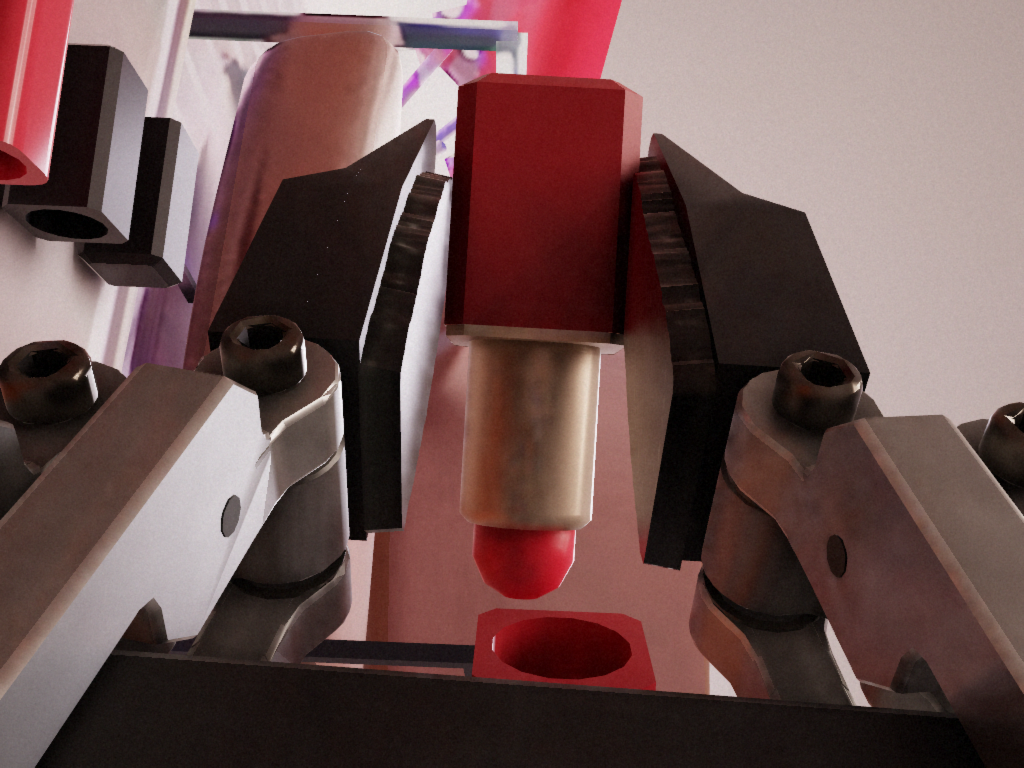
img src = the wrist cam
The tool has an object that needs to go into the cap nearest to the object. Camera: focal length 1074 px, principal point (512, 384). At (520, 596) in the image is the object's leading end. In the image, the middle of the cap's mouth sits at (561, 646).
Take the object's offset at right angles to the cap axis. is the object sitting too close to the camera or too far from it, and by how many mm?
too close to the camera, 0.9 mm
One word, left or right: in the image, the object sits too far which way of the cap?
left
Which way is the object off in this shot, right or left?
It's off to the left.
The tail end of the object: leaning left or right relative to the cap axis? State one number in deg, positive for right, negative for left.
1
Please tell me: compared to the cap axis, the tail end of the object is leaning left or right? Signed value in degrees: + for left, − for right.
-1
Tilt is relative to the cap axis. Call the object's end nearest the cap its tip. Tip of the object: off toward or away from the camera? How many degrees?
Toward, 14°
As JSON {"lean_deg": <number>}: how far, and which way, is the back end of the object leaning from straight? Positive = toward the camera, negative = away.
{"lean_deg": -14}
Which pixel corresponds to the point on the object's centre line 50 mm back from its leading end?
(545, 173)
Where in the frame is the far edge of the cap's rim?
(561, 617)
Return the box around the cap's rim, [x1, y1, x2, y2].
[492, 617, 631, 679]
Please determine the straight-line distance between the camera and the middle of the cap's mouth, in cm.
13.2 cm
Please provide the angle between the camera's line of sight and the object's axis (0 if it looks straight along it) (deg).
81 degrees
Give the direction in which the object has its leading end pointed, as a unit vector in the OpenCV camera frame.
[-0.06, 1.00, -0.03]
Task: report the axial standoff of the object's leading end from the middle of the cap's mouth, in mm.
6.4 mm
